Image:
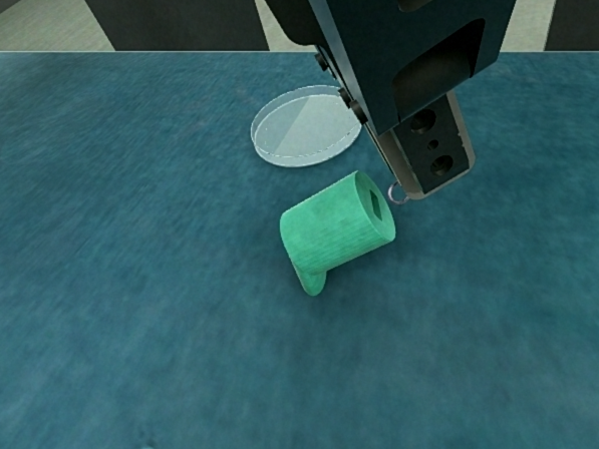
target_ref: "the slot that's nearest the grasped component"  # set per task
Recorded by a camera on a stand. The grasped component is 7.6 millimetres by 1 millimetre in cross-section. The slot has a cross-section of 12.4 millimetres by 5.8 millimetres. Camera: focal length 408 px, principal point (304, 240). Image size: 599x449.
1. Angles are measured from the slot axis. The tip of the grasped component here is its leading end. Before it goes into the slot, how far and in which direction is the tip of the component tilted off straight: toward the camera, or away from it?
7° toward the camera

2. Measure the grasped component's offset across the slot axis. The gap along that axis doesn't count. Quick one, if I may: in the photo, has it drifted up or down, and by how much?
Down, 0.7 mm

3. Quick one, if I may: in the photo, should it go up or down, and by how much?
Up, 0.7 mm

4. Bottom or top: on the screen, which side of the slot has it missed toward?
bottom

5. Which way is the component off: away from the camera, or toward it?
toward

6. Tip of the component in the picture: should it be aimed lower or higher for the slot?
higher
